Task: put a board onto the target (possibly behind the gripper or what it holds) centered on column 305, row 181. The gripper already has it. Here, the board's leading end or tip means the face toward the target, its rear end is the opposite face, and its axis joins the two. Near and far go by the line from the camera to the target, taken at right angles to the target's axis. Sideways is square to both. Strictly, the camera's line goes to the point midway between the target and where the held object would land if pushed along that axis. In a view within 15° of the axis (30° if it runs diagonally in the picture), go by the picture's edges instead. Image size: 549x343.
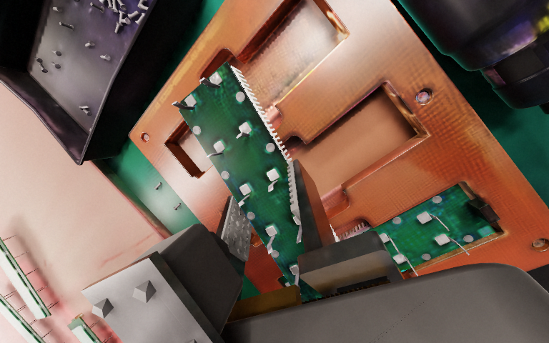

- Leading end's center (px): [276, 189]
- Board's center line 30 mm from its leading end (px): [264, 207]
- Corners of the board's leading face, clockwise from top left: [194, 108], [240, 71], [357, 269], [304, 285]
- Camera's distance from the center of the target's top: 15.8 cm
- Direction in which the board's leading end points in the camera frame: [0.24, -0.25, 0.94]
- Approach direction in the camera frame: [0.25, -0.24, 0.94]

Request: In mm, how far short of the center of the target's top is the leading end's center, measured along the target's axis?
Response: Hard to tell at this size: about 16 to 33 mm. A closer look would settle it.
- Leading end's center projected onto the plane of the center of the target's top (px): [282, 181]

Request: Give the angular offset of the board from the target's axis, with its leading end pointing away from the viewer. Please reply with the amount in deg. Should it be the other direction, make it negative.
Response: 0

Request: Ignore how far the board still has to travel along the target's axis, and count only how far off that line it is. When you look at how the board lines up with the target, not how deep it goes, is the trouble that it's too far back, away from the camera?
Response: Yes

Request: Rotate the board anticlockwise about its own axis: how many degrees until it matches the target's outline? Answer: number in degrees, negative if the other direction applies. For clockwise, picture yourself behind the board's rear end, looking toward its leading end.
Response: 9

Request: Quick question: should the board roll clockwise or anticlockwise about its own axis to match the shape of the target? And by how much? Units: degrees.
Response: Anticlockwise, 9 deg
